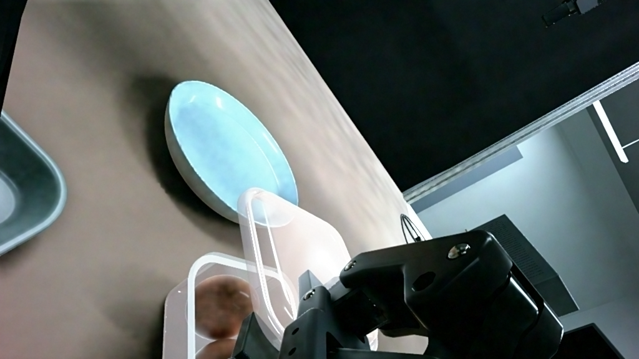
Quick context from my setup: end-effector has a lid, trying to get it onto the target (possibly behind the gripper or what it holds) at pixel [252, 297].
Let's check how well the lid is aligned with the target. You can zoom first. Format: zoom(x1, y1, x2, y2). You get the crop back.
zoom(160, 79, 440, 359)
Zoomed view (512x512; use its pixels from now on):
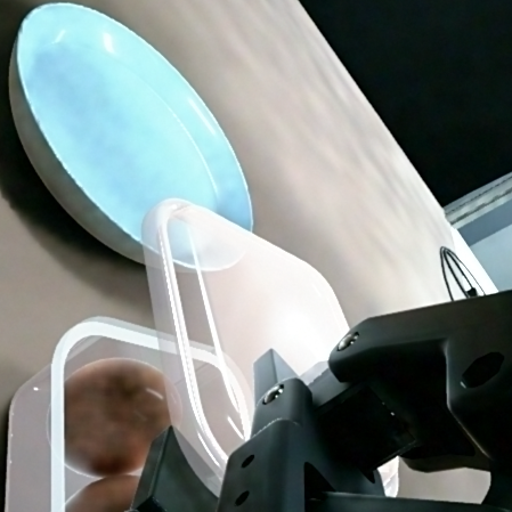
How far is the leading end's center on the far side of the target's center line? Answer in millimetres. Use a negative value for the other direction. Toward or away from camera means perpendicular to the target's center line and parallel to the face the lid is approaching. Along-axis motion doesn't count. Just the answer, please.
7
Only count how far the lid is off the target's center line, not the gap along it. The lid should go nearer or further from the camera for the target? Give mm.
Nearer, 7 mm.
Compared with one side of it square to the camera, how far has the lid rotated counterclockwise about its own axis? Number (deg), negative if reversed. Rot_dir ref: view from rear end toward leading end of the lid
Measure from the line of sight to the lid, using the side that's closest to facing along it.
-30
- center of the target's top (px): [169, 399]
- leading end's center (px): [270, 352]
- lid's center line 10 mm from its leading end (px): [292, 337]
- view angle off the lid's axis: 62°
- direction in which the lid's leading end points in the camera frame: [-0.75, 0.59, 0.29]
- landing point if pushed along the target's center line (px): [183, 398]
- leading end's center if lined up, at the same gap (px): [258, 351]
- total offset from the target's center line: 7 mm
